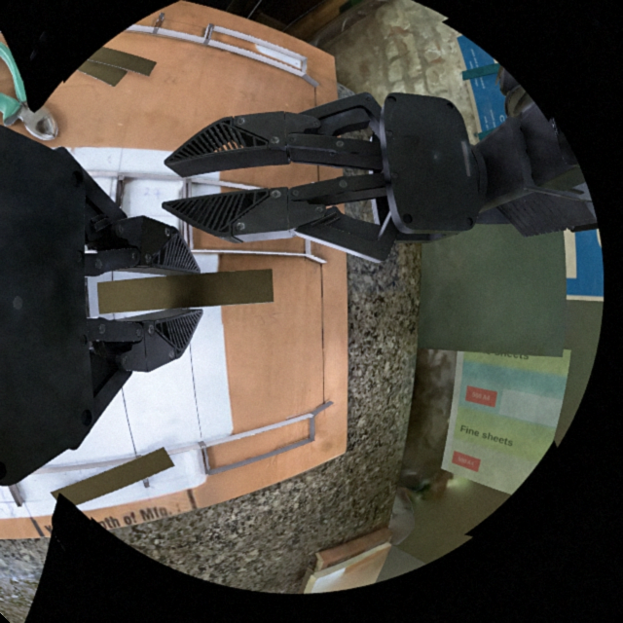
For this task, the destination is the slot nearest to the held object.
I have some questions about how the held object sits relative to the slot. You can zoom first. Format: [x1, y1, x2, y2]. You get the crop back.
[60, 220, 200, 360]
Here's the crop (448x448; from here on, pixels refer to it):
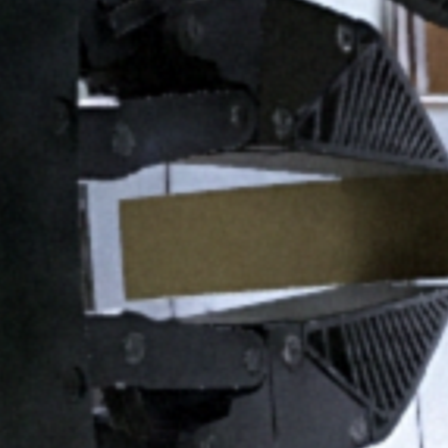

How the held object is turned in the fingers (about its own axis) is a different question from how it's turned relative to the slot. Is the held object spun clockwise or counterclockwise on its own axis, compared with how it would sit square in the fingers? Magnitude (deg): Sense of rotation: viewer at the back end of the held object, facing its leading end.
0°

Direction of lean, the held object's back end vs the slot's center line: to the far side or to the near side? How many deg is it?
1° to the near side

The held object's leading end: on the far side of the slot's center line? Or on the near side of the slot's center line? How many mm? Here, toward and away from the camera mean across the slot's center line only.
6.0 mm to the far side

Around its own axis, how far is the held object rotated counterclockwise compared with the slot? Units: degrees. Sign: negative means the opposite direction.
0
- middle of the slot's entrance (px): (85, 263)
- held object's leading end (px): (121, 251)
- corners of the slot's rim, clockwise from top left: (80, 208), (84, 208), (92, 317), (88, 318)
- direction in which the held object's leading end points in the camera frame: [-0.98, 0.07, -0.21]
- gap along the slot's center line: 7.0 mm
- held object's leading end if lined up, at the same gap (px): (110, 261)
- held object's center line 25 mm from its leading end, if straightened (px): (214, 242)
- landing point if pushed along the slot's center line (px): (96, 253)
